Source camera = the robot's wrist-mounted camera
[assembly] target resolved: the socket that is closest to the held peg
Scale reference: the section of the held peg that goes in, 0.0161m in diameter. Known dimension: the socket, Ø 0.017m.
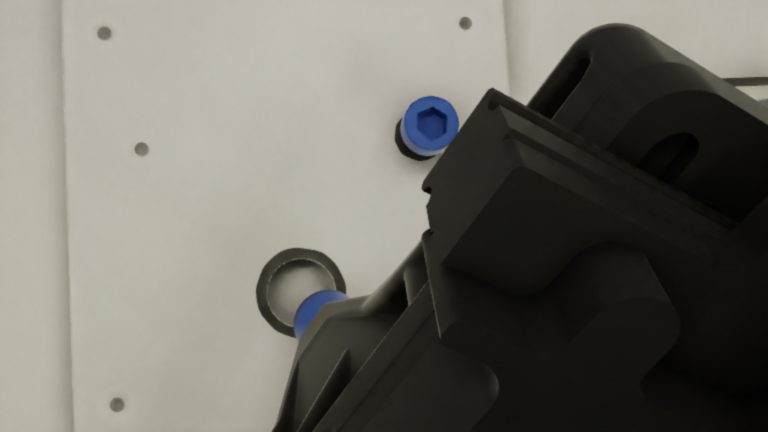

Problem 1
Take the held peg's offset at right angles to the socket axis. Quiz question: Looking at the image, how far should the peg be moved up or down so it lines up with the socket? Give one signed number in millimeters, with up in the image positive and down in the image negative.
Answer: +6.9 mm

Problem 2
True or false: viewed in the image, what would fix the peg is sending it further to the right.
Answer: False

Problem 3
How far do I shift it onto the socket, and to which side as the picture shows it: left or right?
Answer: 5.9 mm to the left

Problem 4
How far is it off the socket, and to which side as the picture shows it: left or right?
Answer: 5.9 mm to the right
